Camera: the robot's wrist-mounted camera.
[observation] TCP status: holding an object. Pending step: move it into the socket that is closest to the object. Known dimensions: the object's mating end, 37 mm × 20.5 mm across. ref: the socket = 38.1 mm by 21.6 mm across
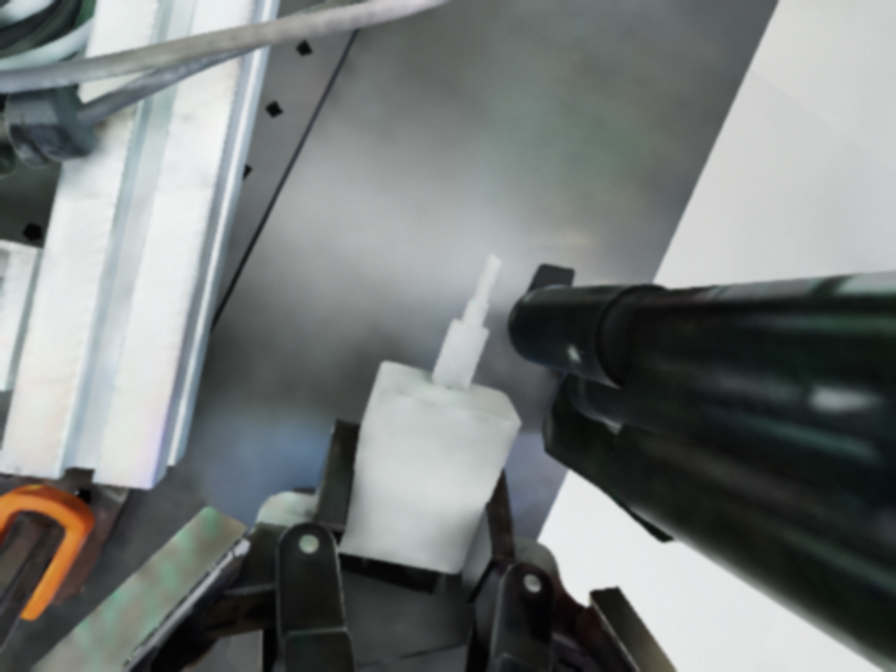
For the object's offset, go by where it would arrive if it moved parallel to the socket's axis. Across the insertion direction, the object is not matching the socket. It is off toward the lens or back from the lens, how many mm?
Toward the lens, 4 mm.
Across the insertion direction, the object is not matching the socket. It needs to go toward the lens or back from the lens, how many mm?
Back from the lens, 4 mm.
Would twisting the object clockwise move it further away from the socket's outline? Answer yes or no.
No
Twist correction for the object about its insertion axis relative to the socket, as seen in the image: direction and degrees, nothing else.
clockwise 9°
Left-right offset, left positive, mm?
-1 mm
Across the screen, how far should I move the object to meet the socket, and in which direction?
1 mm to the left
